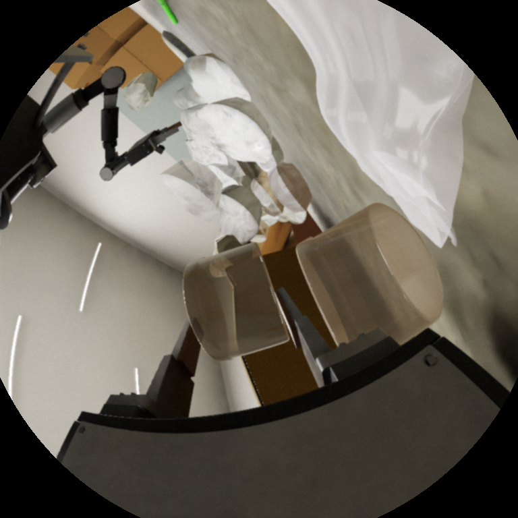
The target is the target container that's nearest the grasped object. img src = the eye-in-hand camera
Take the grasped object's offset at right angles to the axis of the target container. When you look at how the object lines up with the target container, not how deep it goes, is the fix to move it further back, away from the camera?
No

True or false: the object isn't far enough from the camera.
False

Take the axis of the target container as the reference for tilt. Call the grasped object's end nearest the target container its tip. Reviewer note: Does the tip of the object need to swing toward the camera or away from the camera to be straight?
The tip needs to swing 20° toward the camera.

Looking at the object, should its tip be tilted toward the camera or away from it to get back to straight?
toward

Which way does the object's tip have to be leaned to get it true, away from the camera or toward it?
Toward

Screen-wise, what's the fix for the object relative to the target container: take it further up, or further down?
Take it further down on the screen.

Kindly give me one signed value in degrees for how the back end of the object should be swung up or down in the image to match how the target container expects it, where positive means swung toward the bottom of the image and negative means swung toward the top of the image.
+7°

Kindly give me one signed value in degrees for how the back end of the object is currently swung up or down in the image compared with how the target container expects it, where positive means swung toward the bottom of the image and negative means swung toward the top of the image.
-7°

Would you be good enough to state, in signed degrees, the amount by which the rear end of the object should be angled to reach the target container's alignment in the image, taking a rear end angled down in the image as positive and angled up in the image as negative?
+7°
